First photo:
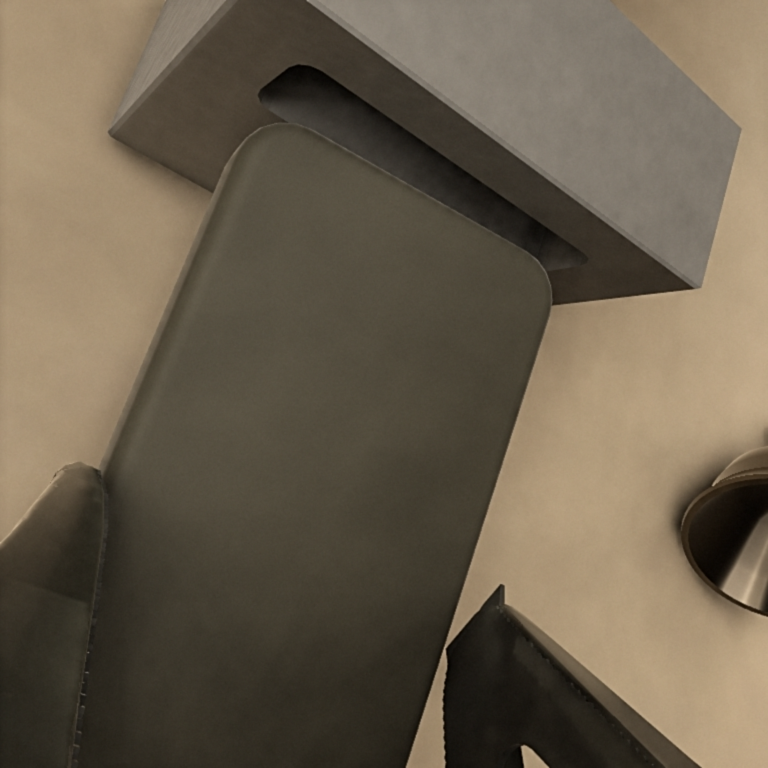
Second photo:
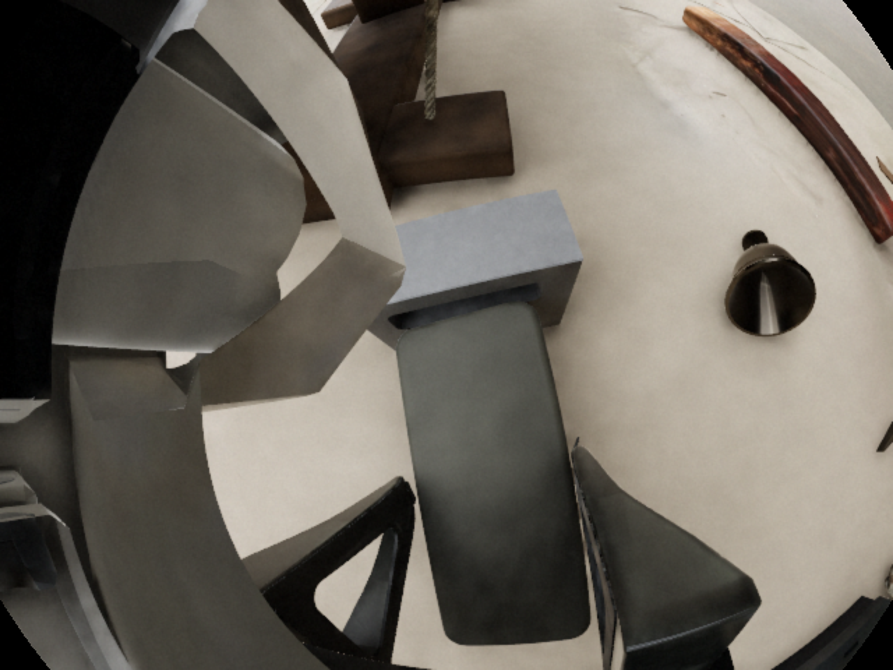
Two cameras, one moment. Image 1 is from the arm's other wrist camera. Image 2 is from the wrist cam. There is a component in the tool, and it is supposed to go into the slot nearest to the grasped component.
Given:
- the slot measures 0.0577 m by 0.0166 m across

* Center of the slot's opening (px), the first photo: (434, 185)
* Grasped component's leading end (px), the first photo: (411, 200)
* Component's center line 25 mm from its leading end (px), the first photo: (357, 350)
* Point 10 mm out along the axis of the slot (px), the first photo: (414, 243)
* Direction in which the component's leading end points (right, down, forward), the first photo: [0.33, -0.93, 0.19]
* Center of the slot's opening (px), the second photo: (466, 307)
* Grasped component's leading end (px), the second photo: (463, 317)
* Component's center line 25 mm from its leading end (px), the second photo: (475, 384)
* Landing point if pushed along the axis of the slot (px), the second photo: (462, 310)
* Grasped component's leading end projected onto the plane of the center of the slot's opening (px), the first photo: (418, 181)
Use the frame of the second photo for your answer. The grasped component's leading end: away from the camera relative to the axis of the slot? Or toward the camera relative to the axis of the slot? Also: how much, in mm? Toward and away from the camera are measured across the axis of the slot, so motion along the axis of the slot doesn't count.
2 mm away
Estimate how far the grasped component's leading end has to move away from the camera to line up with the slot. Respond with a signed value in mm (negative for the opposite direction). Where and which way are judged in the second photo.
-2
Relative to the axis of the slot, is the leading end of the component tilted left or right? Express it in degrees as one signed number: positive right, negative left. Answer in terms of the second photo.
0.4
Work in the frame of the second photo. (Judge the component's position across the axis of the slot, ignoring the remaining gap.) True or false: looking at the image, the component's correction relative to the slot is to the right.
True
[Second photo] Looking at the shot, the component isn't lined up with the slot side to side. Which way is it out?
Left
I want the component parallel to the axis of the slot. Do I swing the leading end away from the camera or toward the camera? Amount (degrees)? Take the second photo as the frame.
1.2 deg away
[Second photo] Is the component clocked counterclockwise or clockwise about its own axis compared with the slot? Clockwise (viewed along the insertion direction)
Counterclockwise
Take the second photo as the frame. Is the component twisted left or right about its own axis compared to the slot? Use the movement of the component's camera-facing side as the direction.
Left
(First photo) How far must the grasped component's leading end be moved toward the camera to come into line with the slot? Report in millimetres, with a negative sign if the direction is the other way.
1
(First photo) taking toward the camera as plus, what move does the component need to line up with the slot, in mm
+1 mm
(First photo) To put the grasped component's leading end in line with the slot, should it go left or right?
Right
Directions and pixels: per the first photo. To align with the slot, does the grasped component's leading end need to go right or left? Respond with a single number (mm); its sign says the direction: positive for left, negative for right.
-3
